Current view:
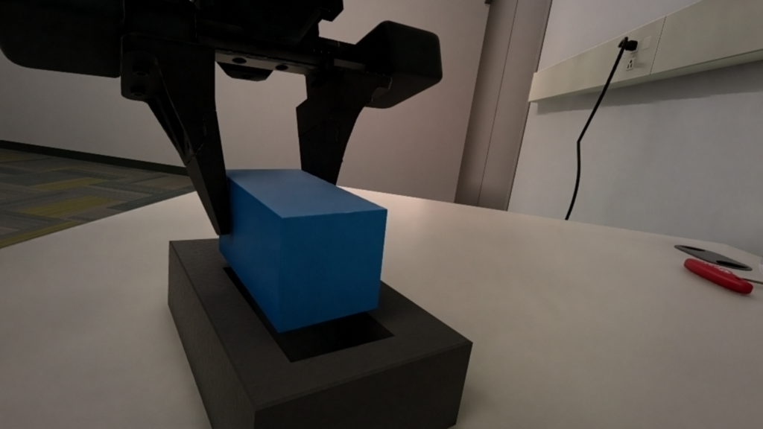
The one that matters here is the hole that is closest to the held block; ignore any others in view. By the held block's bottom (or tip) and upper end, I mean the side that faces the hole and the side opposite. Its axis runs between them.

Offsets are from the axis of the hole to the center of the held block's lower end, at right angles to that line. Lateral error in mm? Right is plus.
-4.9 mm

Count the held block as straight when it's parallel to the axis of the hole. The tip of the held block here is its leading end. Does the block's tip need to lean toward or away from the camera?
It needs to lean toward the camera.

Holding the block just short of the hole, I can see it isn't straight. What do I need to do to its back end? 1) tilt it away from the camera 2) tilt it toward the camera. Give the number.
1

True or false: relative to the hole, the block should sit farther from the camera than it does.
False

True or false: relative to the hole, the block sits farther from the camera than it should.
True

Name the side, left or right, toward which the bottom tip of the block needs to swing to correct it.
left
